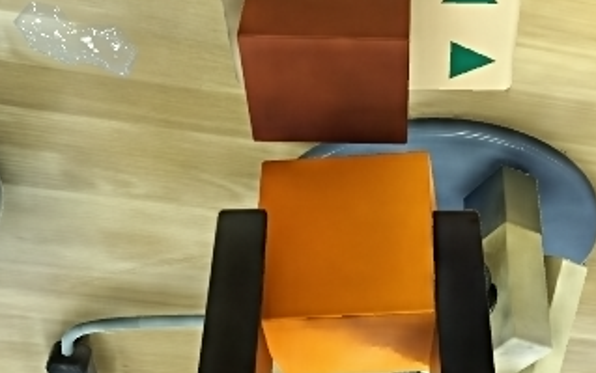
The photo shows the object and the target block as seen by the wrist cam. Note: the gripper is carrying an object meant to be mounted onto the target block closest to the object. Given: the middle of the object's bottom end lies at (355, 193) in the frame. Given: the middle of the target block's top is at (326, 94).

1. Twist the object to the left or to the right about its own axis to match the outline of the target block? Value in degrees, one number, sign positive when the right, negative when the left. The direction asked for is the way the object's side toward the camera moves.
6
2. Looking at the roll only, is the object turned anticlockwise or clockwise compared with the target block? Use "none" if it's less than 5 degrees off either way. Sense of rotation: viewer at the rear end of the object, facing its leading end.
Anticlockwise
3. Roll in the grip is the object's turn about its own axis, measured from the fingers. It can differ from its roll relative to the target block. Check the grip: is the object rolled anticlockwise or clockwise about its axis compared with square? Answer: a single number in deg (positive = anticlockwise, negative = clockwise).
7
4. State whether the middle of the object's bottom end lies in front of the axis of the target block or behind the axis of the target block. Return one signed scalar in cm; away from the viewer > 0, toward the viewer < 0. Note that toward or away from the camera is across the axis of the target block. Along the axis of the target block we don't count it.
1.41
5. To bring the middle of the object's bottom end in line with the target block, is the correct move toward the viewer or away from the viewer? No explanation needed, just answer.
Toward
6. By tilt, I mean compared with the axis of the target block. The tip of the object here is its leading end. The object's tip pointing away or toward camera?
toward
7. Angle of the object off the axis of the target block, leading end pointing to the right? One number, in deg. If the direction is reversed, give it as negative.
-3
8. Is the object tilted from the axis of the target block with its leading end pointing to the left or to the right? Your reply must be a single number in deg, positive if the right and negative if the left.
-3
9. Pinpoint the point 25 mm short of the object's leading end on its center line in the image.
(353, 345)
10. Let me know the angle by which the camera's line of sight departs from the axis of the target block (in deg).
48 degrees
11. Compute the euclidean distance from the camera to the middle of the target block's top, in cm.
14.9 cm
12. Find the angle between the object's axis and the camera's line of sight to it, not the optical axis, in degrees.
62 degrees
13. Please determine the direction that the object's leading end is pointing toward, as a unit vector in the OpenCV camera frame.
[-0.03, -0.82, 0.58]
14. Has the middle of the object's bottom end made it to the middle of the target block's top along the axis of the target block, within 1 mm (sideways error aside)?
No
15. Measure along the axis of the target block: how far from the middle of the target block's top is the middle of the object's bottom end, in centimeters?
0.83 cm
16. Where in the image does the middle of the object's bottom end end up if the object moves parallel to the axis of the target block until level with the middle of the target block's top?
(358, 153)
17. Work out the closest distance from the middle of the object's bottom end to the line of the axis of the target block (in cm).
1.53 cm
